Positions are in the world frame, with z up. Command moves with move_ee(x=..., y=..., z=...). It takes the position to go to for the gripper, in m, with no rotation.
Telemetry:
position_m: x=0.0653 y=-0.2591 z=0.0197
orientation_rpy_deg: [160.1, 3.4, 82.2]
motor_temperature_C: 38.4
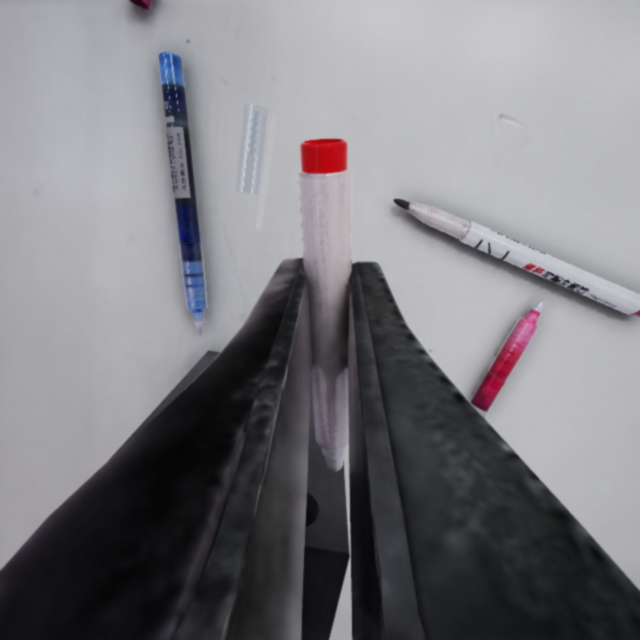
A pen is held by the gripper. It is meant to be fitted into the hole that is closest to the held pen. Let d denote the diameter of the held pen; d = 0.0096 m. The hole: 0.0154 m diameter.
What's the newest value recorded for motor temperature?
38.4 C

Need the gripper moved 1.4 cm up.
move_ee(x=0.0653, y=-0.2591, z=0.0337)
